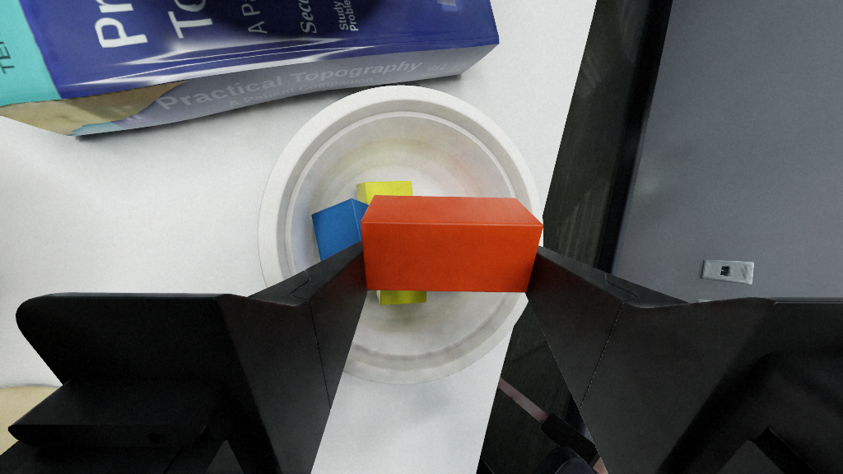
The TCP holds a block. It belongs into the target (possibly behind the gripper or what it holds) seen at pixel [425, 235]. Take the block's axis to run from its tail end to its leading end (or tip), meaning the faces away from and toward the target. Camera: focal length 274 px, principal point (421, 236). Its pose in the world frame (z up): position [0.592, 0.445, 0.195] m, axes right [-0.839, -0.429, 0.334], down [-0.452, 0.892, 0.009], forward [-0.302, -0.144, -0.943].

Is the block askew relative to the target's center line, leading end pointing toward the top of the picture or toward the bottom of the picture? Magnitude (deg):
up, 27 deg
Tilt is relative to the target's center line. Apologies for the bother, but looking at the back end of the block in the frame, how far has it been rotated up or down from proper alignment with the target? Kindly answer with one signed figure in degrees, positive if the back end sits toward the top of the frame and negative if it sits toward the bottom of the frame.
-27°
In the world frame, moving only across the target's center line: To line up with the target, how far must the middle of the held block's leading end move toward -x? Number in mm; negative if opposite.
2.2
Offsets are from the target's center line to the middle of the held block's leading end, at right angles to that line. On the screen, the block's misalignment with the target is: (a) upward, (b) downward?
(a) upward
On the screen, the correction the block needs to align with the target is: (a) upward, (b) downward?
(b) downward
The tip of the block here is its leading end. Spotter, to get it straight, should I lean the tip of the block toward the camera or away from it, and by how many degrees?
Toward the camera, 20°
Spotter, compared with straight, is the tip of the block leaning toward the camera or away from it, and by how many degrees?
Away from the camera, 20°
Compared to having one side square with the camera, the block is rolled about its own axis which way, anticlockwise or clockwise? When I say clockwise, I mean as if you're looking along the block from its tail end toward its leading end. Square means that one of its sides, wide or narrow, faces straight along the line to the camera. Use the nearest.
clockwise
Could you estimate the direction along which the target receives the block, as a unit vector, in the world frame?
[0.00, 0.00, -1.00]
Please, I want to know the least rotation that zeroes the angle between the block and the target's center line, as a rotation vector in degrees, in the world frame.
[33, -3, 0]
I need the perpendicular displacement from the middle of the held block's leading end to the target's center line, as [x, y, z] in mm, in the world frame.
[-2.2, 2.6, 0.0]
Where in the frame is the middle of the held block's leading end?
(443, 228)
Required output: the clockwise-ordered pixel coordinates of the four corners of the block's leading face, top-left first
(373, 194), (517, 197), (504, 258), (377, 256)
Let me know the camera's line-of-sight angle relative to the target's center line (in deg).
20 deg
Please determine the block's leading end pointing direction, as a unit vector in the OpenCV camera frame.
[0.00, -0.48, 0.88]
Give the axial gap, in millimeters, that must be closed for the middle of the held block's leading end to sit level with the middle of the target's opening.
23.9 mm
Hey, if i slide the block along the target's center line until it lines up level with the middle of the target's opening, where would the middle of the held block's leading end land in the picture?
(424, 229)
